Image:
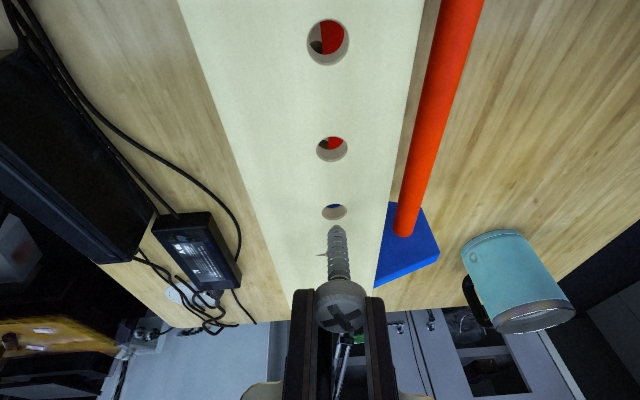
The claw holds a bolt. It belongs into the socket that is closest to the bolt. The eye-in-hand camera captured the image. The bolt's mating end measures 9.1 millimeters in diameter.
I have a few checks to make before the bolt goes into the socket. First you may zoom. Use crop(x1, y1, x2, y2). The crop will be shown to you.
crop(270, 170, 400, 300)
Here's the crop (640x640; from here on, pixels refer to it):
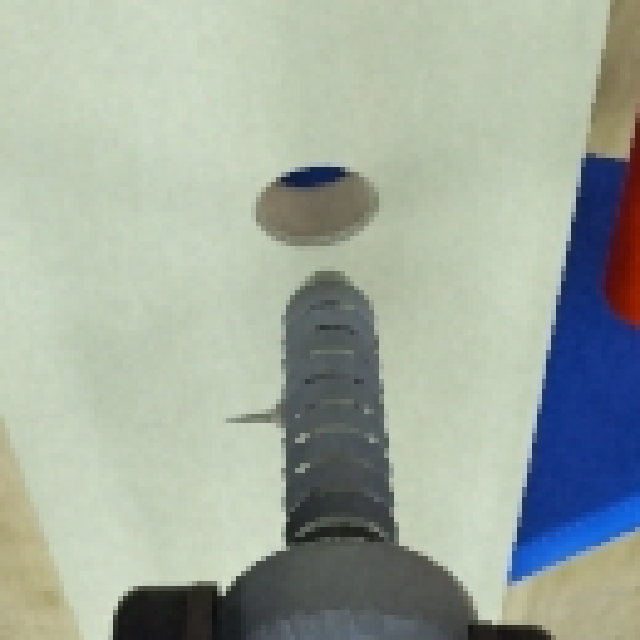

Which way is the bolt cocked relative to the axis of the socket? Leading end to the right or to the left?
Right

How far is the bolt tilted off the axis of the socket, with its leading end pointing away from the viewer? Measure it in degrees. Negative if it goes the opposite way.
17

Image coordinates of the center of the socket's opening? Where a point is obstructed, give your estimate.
(316, 208)

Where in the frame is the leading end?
(327, 292)

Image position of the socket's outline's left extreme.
(259, 216)

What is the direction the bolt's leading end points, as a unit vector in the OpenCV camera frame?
[0.02, -0.51, 0.86]

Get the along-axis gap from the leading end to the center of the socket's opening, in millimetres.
11.3

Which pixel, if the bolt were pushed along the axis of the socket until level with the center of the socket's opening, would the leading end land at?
(316, 206)

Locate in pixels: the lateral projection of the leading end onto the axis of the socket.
(327, 294)
